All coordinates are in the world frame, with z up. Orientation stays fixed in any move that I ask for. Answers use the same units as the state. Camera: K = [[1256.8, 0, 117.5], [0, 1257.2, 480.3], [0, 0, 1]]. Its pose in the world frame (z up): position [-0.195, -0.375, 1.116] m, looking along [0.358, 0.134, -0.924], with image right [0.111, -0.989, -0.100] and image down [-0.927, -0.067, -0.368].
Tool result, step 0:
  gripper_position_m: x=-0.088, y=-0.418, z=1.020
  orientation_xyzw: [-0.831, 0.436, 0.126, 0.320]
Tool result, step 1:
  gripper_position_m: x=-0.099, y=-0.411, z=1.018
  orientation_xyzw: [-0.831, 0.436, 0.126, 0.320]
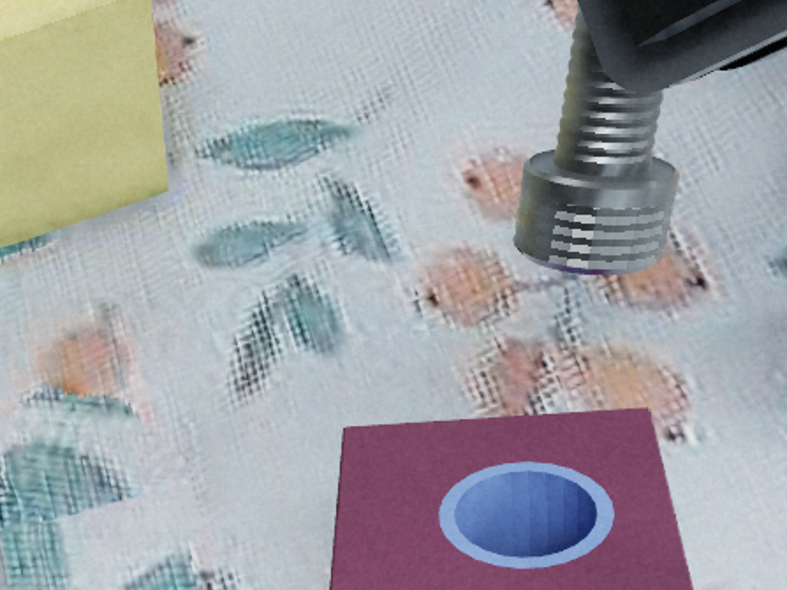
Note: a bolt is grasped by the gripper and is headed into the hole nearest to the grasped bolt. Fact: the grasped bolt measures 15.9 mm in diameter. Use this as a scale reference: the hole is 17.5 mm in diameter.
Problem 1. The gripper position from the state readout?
x=-0.099, y=-0.411, z=1.018

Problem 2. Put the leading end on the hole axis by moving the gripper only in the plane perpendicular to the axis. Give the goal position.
x=-0.100, y=-0.404, z=1.017
